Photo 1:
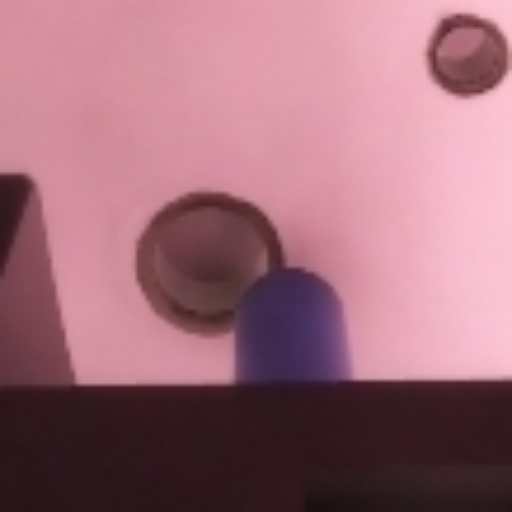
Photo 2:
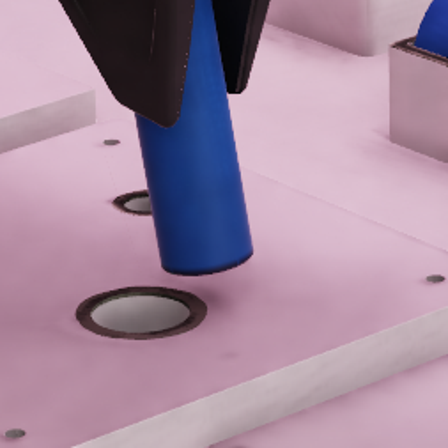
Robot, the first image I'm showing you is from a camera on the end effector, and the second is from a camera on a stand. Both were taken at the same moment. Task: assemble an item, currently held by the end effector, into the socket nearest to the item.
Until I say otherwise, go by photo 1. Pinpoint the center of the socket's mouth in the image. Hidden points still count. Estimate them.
(210, 262)

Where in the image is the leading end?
(290, 323)

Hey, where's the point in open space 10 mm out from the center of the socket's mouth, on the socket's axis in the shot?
(208, 301)

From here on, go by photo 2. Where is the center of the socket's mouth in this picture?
(140, 312)

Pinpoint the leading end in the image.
(207, 261)

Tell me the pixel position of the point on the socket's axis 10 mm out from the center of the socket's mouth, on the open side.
(138, 257)

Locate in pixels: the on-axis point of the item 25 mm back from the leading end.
(183, 121)

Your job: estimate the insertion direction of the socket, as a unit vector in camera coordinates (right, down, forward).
[0.06, 0.94, 0.34]

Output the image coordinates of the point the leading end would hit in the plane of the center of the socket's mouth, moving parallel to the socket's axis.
(209, 297)

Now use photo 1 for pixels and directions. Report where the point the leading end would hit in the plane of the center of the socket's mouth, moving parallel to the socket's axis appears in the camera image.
(288, 296)

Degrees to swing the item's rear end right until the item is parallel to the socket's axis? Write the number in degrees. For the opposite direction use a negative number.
+1

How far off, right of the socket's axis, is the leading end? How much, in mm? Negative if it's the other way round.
+11.7

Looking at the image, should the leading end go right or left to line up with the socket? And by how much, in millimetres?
left, 11.7 mm

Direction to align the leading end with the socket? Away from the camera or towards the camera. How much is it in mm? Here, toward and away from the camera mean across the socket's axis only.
towards, 5.4 mm

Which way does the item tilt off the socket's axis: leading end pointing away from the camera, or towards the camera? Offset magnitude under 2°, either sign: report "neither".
away

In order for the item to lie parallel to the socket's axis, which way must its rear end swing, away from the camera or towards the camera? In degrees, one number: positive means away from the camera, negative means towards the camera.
+9
